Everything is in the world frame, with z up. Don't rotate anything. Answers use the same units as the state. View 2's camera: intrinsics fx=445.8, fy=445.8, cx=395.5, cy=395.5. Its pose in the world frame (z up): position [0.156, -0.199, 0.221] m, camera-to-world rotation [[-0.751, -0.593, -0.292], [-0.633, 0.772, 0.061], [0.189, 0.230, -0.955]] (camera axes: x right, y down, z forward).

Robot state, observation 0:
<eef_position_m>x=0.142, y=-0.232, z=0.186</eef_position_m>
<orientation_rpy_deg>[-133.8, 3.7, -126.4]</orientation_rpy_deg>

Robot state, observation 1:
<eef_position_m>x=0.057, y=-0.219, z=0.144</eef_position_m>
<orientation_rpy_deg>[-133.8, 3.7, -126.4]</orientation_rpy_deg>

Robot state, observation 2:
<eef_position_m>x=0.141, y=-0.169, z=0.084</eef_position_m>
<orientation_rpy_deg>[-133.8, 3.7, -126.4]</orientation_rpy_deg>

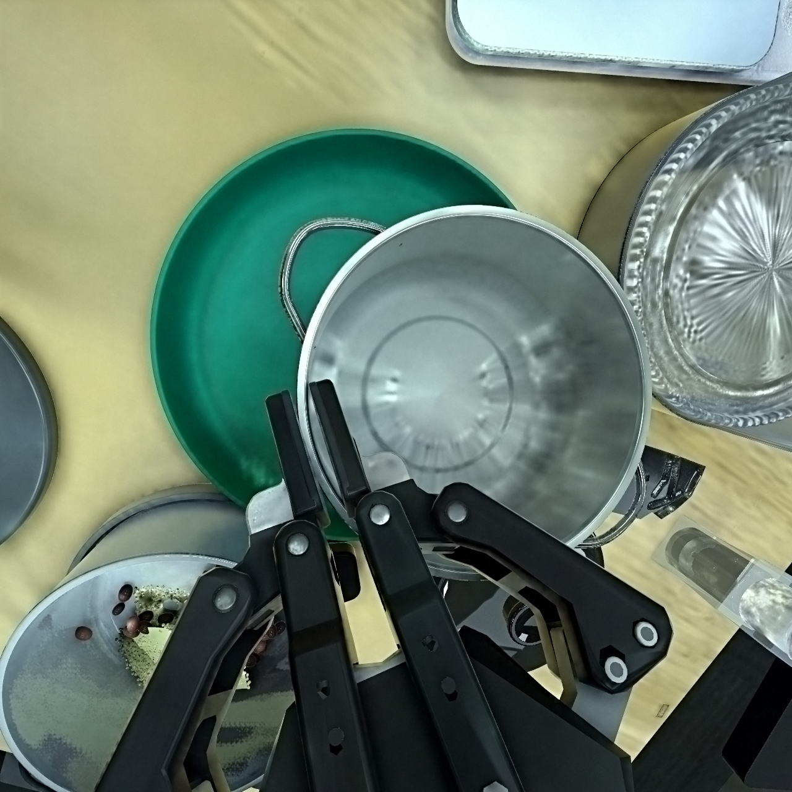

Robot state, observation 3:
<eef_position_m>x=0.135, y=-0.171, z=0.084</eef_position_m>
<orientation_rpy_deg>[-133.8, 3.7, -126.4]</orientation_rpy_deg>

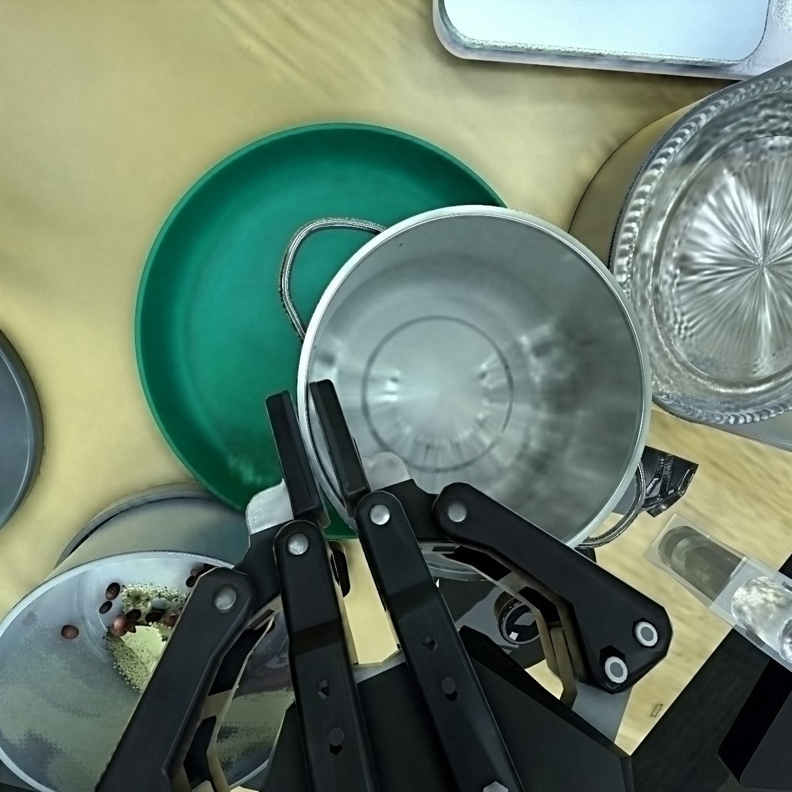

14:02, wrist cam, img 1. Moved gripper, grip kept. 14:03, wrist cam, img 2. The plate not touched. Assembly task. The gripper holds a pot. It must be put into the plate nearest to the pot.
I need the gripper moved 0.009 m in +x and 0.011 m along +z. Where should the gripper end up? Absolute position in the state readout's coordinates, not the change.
x=0.144, y=-0.171, z=0.095
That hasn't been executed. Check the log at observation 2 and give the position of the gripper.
x=0.141, y=-0.169, z=0.084
